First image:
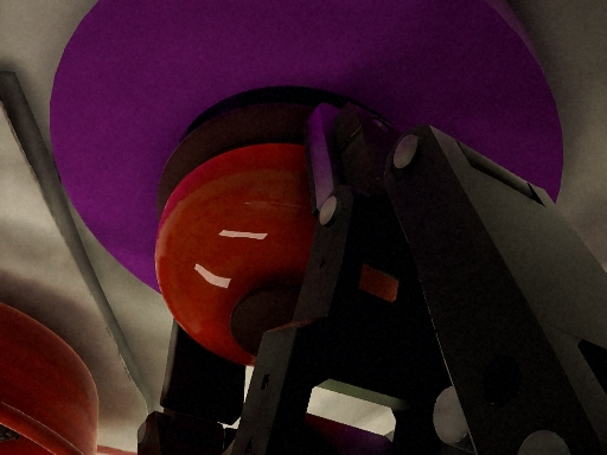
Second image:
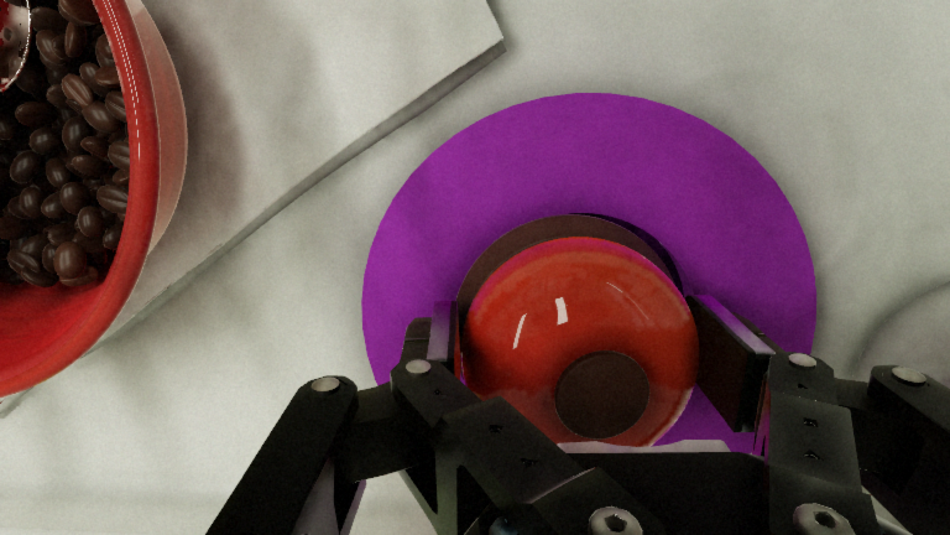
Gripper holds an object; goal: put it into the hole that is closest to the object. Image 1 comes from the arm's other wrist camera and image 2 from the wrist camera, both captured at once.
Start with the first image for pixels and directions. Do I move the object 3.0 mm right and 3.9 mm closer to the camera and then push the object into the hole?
Not yet. Swing the object's tail end 4° left and 8° farther from the camera, pivoting on its leading end. Then make that move, and slide it straight in.
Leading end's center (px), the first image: (283, 215)
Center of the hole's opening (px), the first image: (297, 198)
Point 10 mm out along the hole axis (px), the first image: (292, 222)
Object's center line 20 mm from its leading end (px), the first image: (279, 260)
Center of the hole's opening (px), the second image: (578, 326)
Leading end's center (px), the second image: (563, 327)
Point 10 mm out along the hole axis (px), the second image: (580, 338)
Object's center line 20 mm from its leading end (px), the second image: (578, 353)
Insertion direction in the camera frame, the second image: [0.11, -0.24, 0.96]
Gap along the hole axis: 4.1 mm
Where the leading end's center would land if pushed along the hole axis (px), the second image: (563, 322)
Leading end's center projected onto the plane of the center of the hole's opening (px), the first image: (285, 206)
